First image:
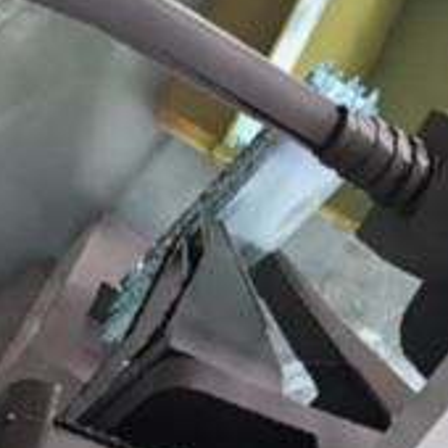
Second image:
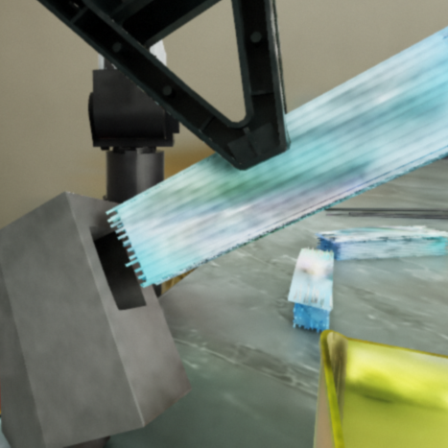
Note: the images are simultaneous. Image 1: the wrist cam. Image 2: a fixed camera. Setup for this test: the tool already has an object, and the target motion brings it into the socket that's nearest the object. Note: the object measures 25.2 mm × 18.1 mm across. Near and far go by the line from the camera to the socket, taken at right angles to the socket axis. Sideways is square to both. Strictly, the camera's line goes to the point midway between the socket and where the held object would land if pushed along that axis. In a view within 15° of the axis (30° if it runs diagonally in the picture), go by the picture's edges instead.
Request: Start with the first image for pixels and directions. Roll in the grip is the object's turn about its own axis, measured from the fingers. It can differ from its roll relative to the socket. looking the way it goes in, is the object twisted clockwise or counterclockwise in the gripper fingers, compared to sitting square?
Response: clockwise
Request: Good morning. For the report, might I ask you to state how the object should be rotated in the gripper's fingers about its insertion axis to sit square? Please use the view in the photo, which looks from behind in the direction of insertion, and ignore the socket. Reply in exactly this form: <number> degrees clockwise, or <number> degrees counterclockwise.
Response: 8 degrees counterclockwise
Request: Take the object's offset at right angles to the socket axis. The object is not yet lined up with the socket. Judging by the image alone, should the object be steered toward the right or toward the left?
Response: Toward the left
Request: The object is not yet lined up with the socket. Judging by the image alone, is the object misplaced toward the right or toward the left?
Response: Toward the right
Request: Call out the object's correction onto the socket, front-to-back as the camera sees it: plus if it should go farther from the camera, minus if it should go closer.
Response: +2.1 mm
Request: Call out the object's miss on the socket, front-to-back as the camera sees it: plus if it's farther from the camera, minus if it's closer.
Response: -2.1 mm
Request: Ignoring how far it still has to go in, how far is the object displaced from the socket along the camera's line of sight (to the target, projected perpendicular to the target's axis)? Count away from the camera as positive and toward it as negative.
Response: -2.1 mm
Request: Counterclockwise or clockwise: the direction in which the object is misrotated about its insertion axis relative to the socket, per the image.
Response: counterclockwise
